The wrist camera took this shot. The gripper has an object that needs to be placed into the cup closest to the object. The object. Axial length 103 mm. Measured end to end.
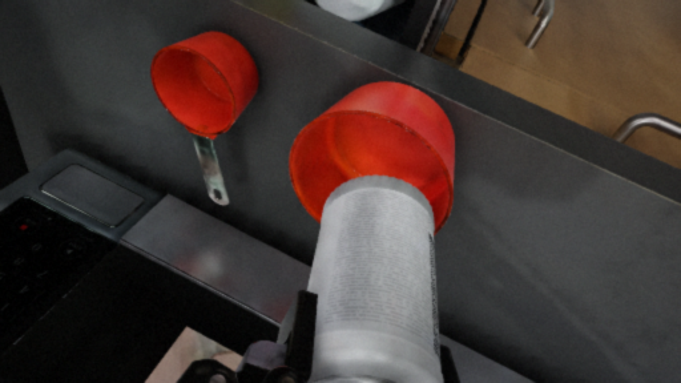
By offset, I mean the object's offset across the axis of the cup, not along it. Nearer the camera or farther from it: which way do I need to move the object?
Farther from it.
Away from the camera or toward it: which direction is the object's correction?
Away from the camera.
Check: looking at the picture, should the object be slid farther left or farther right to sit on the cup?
Farther left
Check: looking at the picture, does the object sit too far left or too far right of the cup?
Too far right
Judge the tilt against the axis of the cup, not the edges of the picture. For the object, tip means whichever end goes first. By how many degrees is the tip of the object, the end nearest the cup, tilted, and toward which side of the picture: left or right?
13° to the left
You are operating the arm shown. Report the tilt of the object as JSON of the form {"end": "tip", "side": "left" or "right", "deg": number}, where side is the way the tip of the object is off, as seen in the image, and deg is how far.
{"end": "tip", "side": "left", "deg": 13}
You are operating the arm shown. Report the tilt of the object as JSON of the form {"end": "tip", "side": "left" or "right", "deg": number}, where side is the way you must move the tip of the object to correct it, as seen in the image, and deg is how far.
{"end": "tip", "side": "right", "deg": 13}
